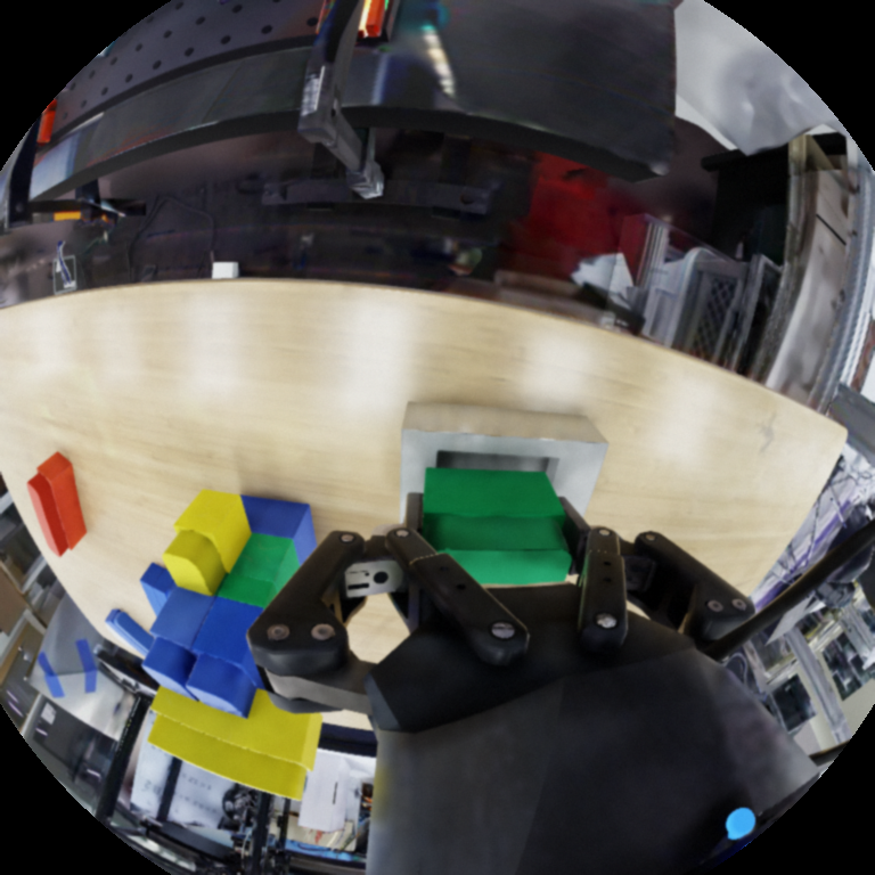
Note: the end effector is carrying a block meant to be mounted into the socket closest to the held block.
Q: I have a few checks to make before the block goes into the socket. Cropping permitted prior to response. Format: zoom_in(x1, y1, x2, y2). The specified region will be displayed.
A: zoom_in(380, 340, 660, 620)
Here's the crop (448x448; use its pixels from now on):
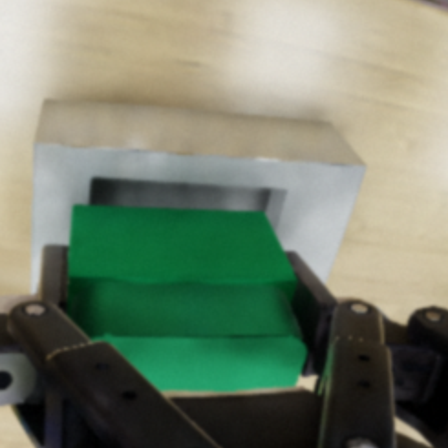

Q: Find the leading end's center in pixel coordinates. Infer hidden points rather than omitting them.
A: (165,248)

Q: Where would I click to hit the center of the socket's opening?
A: (184,226)

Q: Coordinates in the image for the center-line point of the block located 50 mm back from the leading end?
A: (185,354)

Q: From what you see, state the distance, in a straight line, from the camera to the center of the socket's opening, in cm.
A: 19.2 cm

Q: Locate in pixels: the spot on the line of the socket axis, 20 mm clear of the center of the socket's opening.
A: (192,263)

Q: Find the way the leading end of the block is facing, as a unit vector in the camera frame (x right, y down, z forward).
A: [0.01, -0.42, 0.91]

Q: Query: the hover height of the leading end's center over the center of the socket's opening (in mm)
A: 6.9 mm

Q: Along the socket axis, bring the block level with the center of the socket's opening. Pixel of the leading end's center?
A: (163,236)

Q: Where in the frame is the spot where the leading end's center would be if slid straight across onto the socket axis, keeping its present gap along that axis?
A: (187,238)

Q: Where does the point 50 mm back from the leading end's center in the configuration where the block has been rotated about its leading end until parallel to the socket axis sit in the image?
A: (183,361)

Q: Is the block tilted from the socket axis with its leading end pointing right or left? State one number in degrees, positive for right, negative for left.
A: -1

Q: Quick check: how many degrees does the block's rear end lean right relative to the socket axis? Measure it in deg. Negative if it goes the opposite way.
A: +1

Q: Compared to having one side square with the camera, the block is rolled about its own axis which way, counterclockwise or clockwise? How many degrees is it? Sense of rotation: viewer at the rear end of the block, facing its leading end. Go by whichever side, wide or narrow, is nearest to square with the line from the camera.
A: Clockwise, 15 degrees

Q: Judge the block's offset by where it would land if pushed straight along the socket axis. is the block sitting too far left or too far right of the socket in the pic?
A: too far left

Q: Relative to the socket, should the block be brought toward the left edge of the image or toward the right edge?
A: It should be brought toward the right edge.

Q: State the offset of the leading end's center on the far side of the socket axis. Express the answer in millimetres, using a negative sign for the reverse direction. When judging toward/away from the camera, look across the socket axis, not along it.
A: +2.3

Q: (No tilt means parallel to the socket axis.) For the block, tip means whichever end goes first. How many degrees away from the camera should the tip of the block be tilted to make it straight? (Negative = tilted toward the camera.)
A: -3°

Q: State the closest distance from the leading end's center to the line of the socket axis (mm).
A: 7.9 mm
